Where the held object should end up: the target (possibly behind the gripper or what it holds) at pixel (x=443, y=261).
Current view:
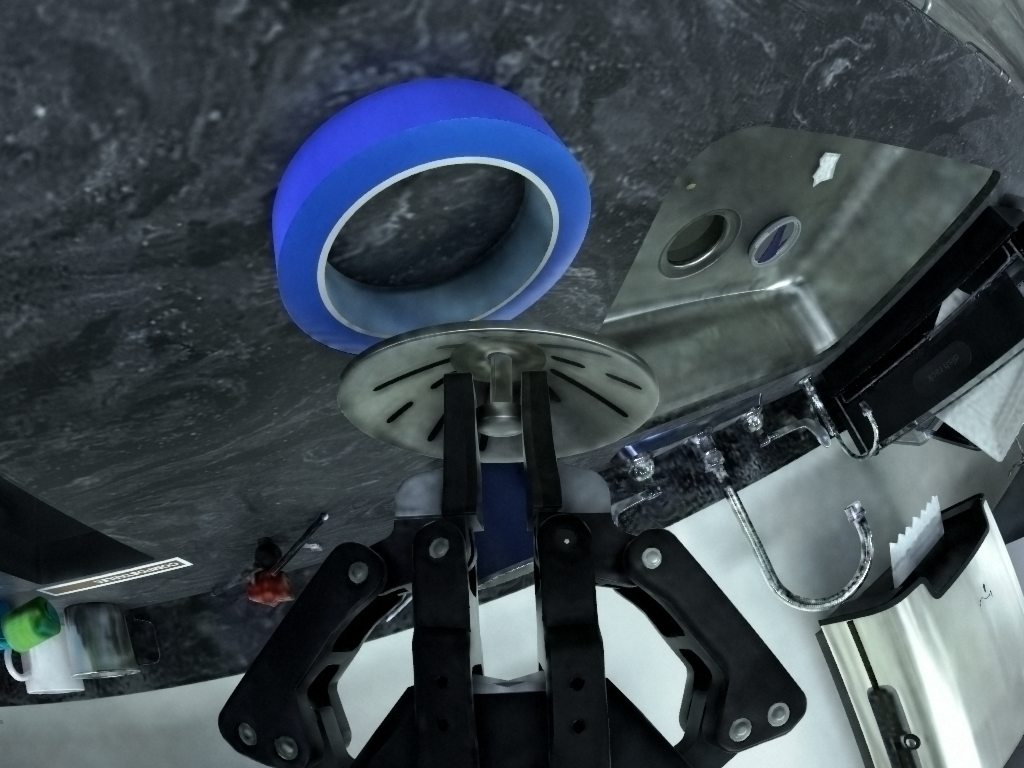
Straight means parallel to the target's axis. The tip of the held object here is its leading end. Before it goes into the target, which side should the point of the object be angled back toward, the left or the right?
It should be angled back toward the left.

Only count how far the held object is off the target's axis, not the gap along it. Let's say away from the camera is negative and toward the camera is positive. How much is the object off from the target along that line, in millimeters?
-0.8 mm

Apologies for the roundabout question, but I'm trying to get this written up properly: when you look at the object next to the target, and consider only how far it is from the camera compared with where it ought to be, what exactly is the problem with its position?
It's too far from the camera

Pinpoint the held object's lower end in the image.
(497, 355)

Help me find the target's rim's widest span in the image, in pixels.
239

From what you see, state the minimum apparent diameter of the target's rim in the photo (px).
156

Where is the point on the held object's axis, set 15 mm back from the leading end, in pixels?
(497, 404)

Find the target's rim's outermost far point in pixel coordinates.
(470, 320)

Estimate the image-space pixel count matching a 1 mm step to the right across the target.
3.1

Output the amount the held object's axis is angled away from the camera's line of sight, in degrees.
61

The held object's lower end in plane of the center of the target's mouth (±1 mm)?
No

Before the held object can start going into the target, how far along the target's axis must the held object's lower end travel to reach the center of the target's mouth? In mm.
38.7 mm

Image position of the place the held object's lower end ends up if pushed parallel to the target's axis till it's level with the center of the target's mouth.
(454, 258)
